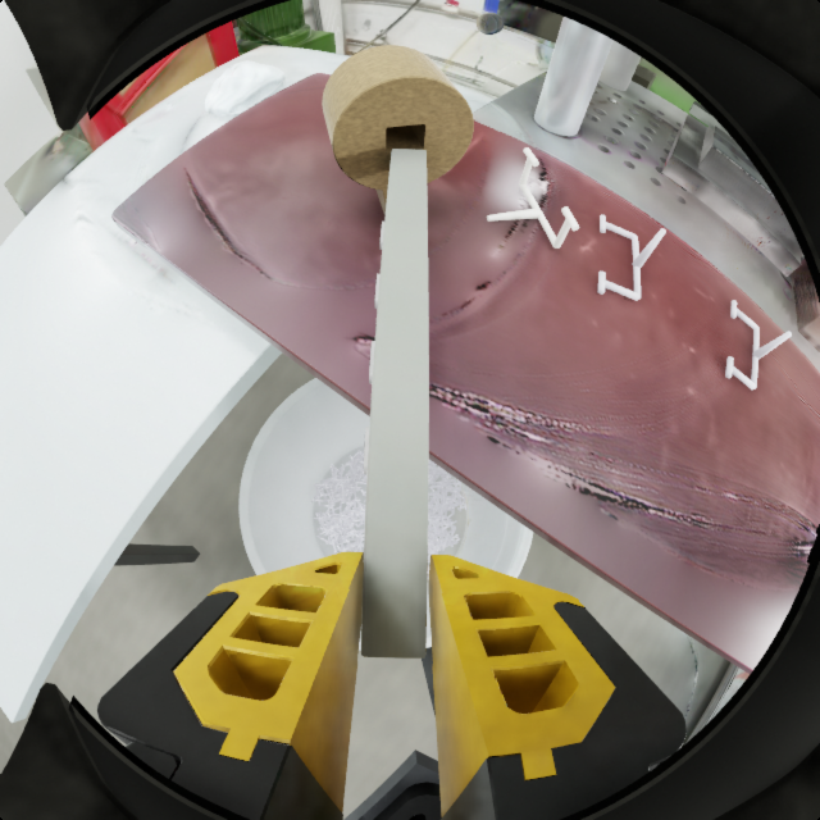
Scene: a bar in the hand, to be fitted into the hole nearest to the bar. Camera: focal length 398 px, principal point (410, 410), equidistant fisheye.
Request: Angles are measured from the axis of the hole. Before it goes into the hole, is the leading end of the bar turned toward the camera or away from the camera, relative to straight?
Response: away

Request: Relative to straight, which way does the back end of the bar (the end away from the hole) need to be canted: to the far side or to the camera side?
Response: Far side

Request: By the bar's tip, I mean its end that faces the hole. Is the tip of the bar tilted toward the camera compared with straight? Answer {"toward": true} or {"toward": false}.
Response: {"toward": false}

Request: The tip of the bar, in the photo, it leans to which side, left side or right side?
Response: right

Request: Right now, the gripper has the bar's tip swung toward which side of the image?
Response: Right

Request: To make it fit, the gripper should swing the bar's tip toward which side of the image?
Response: Left

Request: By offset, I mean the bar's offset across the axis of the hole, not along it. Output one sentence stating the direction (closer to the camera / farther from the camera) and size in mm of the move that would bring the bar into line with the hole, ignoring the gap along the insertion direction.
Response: Move it 7.9 mm closer to the camera.
